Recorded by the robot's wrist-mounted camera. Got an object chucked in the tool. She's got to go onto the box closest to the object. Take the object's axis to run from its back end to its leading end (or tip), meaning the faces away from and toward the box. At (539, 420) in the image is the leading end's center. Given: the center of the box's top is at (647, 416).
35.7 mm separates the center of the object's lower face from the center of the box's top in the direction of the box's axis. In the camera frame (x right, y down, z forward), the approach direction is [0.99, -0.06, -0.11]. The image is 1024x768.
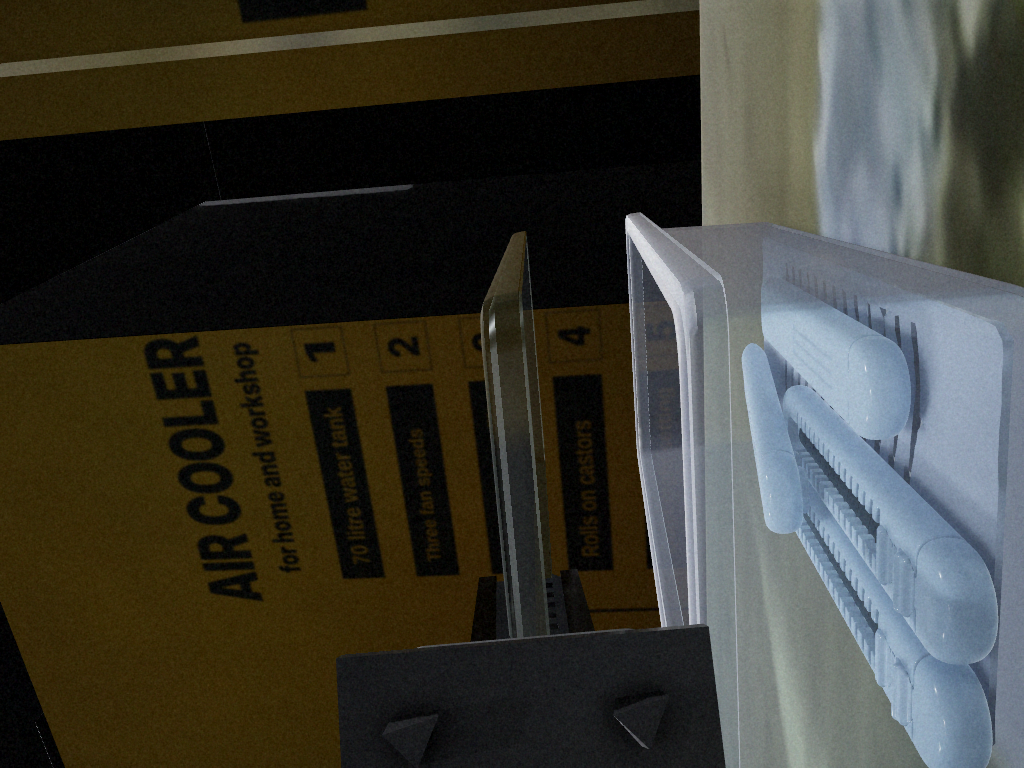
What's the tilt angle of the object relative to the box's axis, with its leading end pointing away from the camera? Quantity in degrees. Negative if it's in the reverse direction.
+4
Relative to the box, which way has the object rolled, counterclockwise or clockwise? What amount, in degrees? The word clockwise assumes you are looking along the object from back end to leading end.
Counterclockwise, 1°
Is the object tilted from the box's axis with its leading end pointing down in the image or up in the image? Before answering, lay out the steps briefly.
Leading end at (539, 420)
10 mm back along its center line: (509, 422)
If it were straight, that would be at (509, 421)
The difference has a component of 0.8 px down in the image
At about 2.98 px/mm, that's 0.8 / 2.98 = 0.3 mm
Its back end leans asin(0.3 / 10) = 2° that way, so its leading end points up in the image
Final answer: Up
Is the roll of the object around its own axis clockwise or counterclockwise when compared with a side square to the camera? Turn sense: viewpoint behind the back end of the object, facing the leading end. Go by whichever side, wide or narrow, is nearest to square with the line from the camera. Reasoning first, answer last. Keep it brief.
Across its leading end, its midline runs from (525, 246) to (552, 579)
Square to the camera, that would run from (525, 249) to (553, 593)
So it's rolled about 15° clockwise
Final answer: Clockwise
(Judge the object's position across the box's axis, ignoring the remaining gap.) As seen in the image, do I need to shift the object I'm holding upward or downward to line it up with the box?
downward
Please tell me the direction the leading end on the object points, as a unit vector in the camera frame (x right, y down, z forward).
[1.00, -0.08, -0.04]
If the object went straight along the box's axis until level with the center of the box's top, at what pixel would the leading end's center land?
(646, 414)
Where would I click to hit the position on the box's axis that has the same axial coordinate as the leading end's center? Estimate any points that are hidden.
(539, 422)
